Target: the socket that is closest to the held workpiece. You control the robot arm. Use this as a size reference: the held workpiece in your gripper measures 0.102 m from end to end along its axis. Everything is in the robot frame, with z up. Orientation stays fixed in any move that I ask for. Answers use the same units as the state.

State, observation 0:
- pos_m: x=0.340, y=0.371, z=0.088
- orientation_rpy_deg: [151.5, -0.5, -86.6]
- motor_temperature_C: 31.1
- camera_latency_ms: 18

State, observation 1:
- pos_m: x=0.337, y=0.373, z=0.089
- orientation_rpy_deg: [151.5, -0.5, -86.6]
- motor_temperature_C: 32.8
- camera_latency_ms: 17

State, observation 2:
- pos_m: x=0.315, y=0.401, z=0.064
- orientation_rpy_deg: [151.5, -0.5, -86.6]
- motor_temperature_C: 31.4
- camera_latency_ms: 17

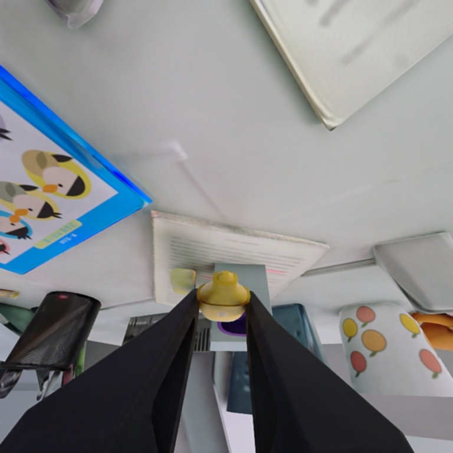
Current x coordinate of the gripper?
0.315

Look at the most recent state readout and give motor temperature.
31.4 C
